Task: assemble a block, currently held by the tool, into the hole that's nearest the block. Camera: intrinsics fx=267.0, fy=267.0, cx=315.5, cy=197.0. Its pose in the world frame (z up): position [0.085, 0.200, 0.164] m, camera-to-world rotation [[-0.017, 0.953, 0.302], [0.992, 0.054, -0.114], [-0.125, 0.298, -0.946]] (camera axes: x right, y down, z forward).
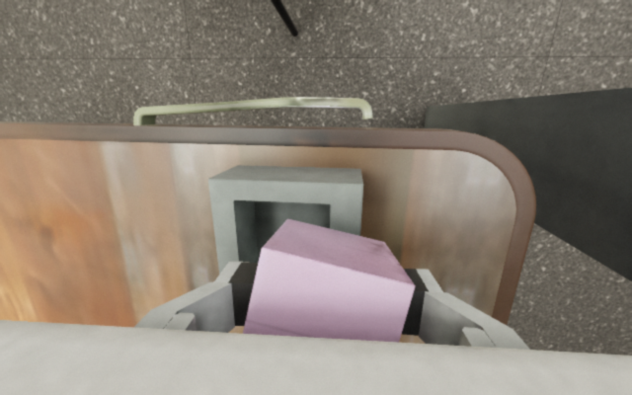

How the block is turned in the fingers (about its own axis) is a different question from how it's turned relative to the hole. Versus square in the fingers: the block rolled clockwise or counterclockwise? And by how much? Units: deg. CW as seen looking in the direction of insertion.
clockwise, 12°
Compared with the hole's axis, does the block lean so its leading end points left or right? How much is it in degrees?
0°
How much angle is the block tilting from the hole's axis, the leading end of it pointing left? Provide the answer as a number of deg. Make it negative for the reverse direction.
0
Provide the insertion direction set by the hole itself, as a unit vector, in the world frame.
[0.00, 0.00, -1.00]
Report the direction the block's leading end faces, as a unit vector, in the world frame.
[0.20, -0.06, -0.98]
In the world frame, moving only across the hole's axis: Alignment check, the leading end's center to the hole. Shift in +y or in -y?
-y
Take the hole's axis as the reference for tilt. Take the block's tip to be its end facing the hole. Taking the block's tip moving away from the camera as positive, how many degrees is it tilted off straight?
12°
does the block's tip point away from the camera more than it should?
yes
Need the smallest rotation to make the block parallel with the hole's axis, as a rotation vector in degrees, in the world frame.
[4, 12, 0]
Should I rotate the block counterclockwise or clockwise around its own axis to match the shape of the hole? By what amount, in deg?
counterclockwise, 12°
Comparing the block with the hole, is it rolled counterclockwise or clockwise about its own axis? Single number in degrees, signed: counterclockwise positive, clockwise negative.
-12
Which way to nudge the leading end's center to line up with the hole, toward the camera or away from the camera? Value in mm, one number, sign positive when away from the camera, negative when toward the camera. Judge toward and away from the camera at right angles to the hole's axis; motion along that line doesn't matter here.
-2.8
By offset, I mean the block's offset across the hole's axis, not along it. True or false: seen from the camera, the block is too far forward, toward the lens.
False
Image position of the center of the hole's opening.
(282, 247)
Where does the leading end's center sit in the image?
(324, 277)
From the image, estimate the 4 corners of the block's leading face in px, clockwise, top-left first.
(287, 218), (385, 241), (360, 334), (266, 310)
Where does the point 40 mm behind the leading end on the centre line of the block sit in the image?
(321, 322)
